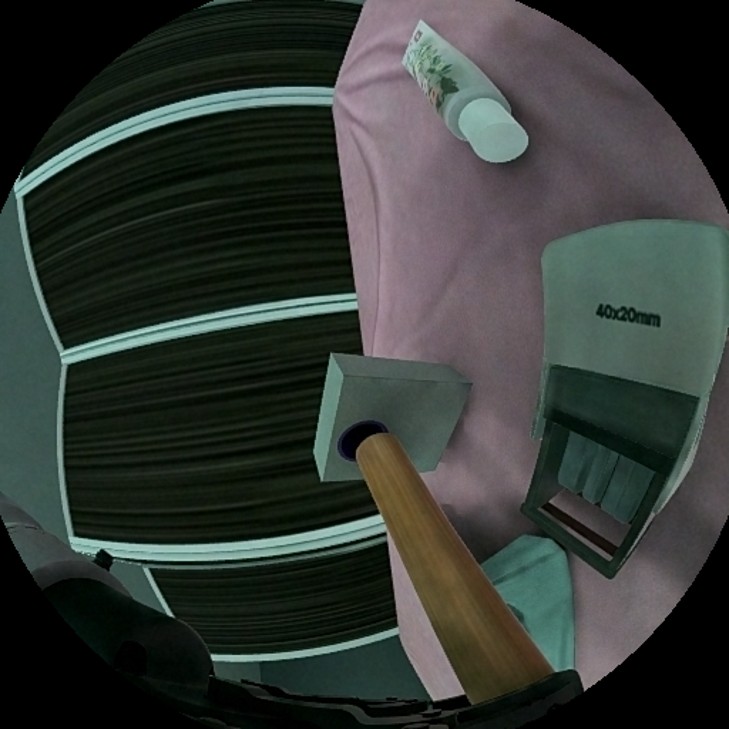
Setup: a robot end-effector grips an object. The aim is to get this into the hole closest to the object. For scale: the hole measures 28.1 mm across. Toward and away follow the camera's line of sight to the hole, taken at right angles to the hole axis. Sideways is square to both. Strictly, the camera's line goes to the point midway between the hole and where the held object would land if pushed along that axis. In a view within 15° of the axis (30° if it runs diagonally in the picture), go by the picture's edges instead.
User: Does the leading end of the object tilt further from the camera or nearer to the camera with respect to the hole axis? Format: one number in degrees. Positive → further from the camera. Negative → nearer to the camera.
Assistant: 1
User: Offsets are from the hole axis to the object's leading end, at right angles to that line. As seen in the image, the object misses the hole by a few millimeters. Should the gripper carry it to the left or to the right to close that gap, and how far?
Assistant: To the left, 5.1 mm
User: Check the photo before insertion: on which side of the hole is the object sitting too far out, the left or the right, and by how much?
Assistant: The right, 5.1 mm
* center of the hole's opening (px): (363, 442)
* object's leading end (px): (377, 449)
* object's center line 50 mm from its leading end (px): (412, 516)
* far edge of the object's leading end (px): (383, 462)
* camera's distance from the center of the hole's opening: 16.6 cm
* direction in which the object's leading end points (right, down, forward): [-0.29, -0.40, 0.87]
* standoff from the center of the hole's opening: 8.5 mm
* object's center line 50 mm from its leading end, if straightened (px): (414, 516)
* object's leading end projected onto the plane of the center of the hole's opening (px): (372, 440)
